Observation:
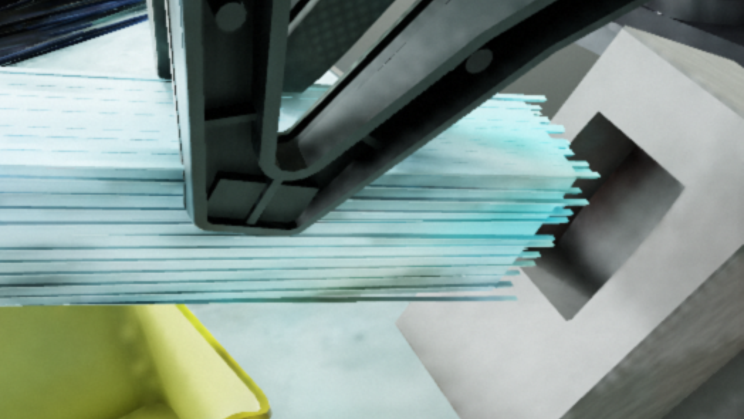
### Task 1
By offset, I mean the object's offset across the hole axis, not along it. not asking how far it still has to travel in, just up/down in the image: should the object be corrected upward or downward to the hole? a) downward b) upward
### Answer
a
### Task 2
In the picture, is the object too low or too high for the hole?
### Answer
It's too high in the picture.
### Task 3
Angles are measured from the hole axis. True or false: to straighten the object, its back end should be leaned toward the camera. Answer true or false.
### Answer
true
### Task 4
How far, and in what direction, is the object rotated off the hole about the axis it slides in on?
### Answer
5.4 degrees clockwise
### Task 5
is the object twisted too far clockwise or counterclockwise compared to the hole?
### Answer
clockwise
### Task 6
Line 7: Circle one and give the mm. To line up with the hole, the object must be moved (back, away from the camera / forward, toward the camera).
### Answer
Back, away from the camera, 3.5 mm
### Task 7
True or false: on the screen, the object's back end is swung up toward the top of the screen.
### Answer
False
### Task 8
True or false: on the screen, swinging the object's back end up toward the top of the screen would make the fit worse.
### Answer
False
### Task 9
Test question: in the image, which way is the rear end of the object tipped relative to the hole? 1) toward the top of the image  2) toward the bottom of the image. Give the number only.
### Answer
2
